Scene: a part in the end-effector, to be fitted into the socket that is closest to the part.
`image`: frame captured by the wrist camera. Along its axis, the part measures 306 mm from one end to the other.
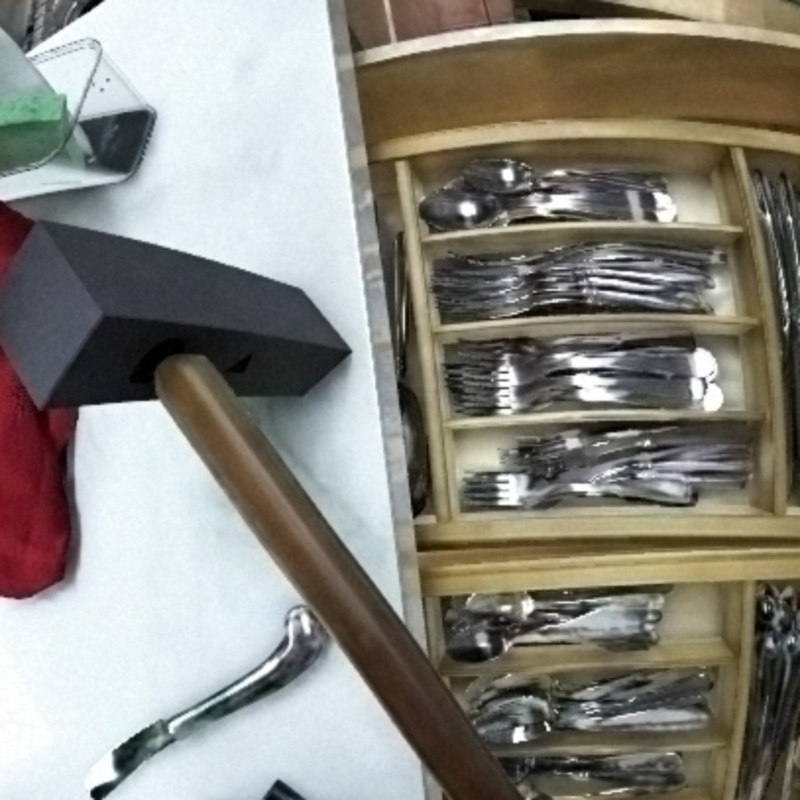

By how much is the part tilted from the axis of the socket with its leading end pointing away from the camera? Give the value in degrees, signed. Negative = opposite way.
-1.4
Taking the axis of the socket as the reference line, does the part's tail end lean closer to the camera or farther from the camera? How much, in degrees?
1.4 degrees farther
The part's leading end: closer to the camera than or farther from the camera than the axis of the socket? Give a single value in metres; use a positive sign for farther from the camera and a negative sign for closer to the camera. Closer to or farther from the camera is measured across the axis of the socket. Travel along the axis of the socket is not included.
0.0026
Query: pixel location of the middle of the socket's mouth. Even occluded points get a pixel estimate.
(157, 361)
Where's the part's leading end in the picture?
(173, 365)
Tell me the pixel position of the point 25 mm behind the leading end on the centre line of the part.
(223, 434)
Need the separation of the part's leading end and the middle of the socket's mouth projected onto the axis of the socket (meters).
0.0026
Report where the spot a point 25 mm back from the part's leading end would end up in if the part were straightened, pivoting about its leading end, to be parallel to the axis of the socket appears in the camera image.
(223, 433)
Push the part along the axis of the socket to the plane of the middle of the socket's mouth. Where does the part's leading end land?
(168, 358)
